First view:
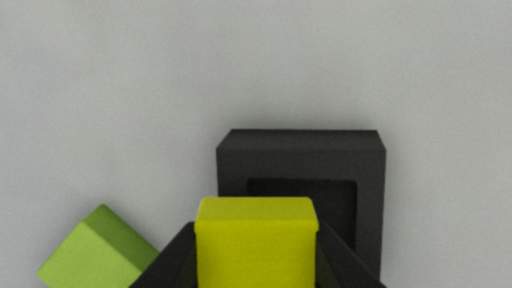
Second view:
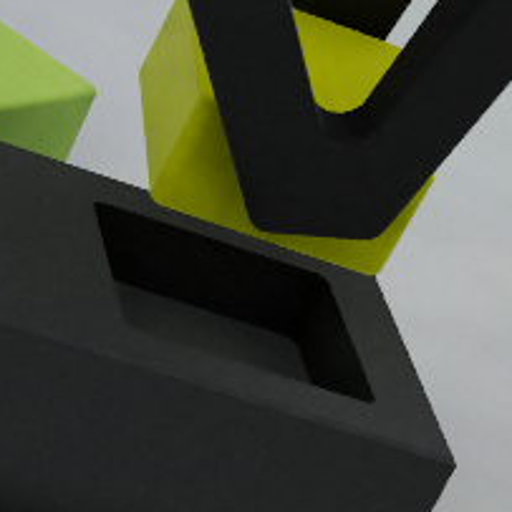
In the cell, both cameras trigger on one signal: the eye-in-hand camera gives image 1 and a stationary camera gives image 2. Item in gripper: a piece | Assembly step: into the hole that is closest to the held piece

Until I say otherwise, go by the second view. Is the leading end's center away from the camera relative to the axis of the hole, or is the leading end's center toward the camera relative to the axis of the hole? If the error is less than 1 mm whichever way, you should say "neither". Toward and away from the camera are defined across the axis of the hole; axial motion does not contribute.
Away

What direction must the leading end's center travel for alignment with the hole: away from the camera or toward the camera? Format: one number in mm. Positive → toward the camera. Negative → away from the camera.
10.5
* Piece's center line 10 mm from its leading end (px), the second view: (292, 105)

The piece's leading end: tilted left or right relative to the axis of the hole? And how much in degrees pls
Left, 2 degrees

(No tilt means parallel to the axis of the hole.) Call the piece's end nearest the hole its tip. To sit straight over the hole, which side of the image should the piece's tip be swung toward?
Right
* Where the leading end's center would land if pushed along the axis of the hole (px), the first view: (261, 228)

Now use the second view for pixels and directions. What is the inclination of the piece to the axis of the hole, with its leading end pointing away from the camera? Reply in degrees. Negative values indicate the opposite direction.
8

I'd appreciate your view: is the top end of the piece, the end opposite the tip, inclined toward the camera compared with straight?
Yes
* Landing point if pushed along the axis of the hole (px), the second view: (216, 253)
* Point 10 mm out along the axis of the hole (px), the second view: (267, 224)
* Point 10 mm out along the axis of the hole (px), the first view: (299, 246)
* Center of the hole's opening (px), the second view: (231, 299)
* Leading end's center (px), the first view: (256, 246)
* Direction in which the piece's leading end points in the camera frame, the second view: [-0.39, 0.76, 0.51]

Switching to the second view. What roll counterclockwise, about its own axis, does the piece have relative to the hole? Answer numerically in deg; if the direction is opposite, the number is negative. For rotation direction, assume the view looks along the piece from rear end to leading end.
-2

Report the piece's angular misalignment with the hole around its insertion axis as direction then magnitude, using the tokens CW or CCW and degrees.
CW 2
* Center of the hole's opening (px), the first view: (300, 230)

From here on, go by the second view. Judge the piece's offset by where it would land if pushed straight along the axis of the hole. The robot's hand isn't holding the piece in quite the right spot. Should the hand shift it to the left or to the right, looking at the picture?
It should shift it to the right.

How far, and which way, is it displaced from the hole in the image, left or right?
3.8 mm left
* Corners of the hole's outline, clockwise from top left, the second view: (91, 198), (326, 276), (378, 406), (124, 325)
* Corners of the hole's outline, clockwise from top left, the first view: (246, 177), (357, 180), (354, 281), (249, 275)
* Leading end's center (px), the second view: (254, 174)
